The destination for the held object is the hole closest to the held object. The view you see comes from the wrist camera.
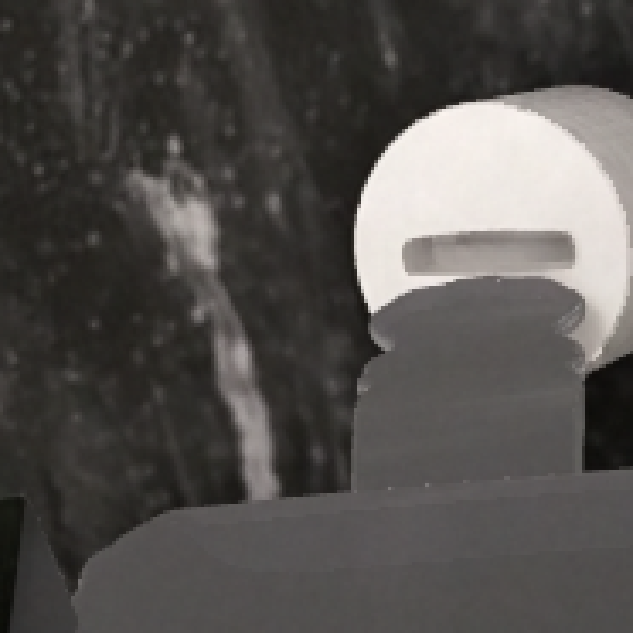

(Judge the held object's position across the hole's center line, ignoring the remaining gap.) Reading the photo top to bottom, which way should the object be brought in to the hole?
Toward the top
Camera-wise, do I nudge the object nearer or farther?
nearer
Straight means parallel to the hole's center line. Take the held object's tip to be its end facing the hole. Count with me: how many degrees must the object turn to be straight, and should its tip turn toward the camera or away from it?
22 degrees, toward the camera.
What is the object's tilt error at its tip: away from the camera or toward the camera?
The tip is off by 22° away from the camera.
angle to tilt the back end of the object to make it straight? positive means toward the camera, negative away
-22°
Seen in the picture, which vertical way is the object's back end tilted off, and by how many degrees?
Down, 9°
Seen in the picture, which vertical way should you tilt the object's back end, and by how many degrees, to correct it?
Up, 9°
